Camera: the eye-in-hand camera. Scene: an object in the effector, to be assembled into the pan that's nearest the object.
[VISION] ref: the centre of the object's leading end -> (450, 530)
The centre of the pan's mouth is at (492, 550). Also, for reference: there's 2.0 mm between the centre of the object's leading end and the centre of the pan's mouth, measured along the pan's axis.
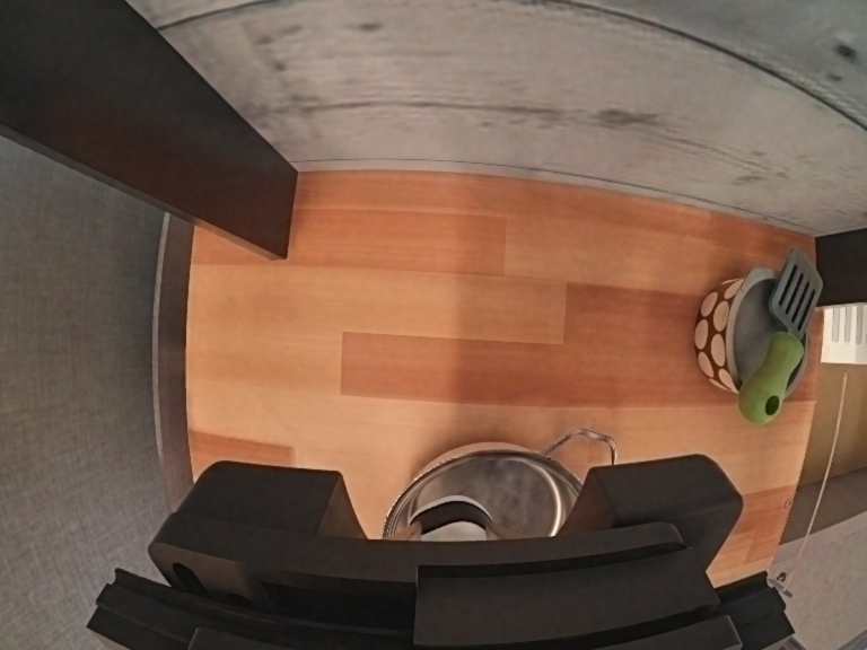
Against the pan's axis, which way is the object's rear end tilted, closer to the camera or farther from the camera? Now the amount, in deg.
3° closer
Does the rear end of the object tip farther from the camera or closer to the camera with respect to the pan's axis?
closer
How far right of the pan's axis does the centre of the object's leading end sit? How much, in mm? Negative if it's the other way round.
-16.6
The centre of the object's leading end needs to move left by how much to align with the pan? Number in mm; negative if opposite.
-16.6
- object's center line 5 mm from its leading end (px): (451, 535)
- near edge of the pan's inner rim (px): (480, 453)
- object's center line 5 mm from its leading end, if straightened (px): (451, 536)
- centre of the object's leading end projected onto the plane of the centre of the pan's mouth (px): (450, 527)
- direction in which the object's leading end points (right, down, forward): [0.01, 0.02, 1.00]
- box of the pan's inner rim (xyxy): [382, 451, 596, 625]
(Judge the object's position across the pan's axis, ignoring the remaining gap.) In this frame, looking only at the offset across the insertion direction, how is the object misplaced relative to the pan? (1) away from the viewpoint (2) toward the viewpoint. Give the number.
2
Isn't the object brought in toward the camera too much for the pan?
Yes
